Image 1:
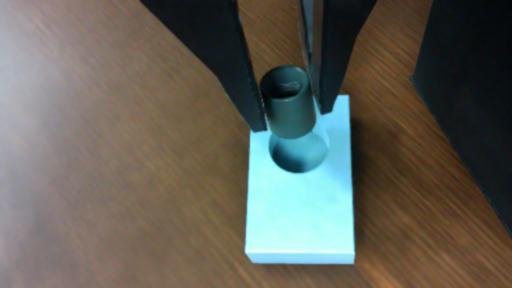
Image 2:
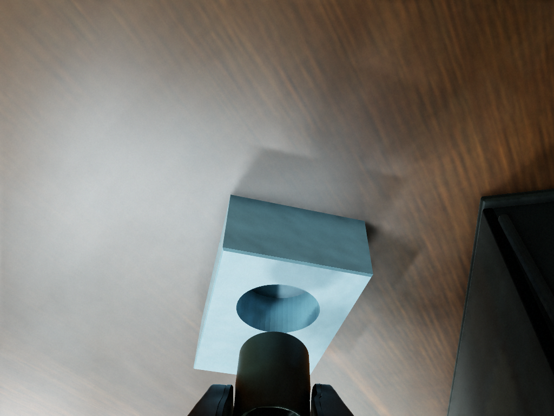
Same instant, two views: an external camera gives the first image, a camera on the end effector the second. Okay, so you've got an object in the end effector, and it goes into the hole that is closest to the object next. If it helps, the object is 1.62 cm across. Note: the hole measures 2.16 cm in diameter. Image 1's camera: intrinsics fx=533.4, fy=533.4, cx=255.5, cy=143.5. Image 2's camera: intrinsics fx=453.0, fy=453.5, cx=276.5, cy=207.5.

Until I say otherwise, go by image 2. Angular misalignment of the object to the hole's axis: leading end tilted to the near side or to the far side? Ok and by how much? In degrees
far side, 15 degrees
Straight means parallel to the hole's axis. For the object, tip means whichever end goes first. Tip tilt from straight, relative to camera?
15° away from the camera.
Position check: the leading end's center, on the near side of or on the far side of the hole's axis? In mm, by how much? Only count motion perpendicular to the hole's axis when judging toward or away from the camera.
near side, 2.4 mm
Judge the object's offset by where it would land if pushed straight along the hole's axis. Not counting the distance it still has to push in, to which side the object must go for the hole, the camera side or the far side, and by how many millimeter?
To the far side, 2.4 mm.
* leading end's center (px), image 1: (292, 121)
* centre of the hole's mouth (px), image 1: (298, 144)
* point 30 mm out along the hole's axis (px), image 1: (291, 105)
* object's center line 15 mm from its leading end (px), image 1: (286, 90)
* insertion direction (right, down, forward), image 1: [0.14, 0.40, 0.91]
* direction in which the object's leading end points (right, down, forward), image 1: [0.18, 0.62, 0.77]
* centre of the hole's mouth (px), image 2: (277, 310)
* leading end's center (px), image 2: (274, 356)
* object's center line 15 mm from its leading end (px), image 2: (272, 412)
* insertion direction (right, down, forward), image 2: [0.03, -0.69, 0.73]
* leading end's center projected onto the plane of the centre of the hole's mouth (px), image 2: (275, 304)
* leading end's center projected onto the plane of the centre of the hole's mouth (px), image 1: (295, 138)
